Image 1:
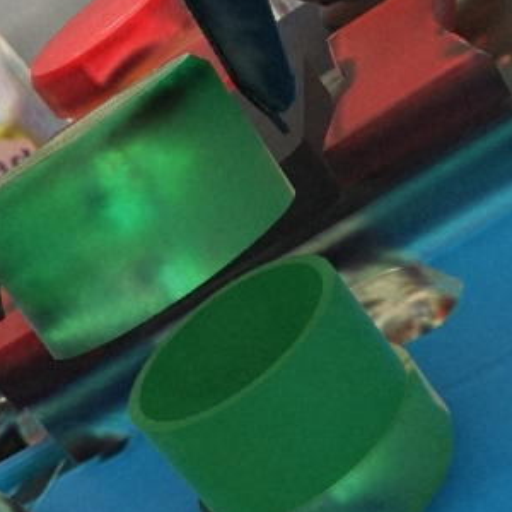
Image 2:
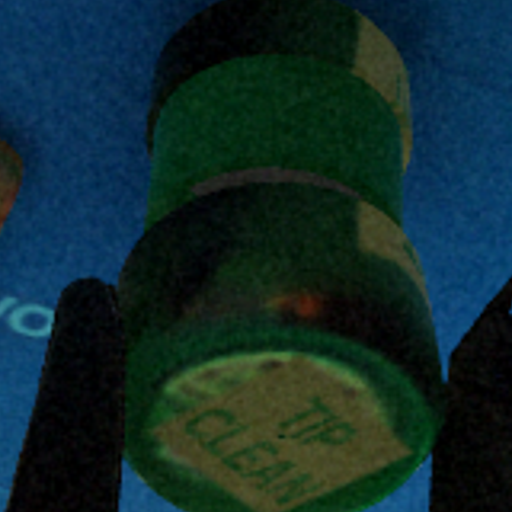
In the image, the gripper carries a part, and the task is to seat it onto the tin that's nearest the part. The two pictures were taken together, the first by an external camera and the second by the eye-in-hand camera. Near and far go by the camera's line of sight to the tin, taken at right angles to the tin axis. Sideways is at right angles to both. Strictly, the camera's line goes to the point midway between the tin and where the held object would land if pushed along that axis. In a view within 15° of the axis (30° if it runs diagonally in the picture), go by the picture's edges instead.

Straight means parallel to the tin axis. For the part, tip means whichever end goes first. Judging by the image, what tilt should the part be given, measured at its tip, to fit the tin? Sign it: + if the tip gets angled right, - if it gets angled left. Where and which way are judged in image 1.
4°

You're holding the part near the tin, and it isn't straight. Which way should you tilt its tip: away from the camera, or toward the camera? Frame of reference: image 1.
away

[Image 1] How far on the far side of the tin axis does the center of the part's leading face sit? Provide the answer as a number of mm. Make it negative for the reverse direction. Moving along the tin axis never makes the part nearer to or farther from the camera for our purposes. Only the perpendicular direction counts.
2

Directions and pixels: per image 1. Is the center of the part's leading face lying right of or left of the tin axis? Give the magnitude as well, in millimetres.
0 mm
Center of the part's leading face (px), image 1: [172, 271]
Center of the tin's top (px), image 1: [228, 340]
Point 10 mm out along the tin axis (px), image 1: [170, 268]
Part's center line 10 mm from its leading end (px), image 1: [115, 189]
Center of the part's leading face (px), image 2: [271, 304]
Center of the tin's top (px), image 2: [273, 246]
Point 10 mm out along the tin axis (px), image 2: [269, 326]
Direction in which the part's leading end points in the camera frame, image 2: [-0.05, -0.70, 0.71]
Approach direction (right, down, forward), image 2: [0.04, -0.82, 0.58]
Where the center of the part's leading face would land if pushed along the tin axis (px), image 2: [274, 233]
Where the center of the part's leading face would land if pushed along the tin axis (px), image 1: [223, 334]
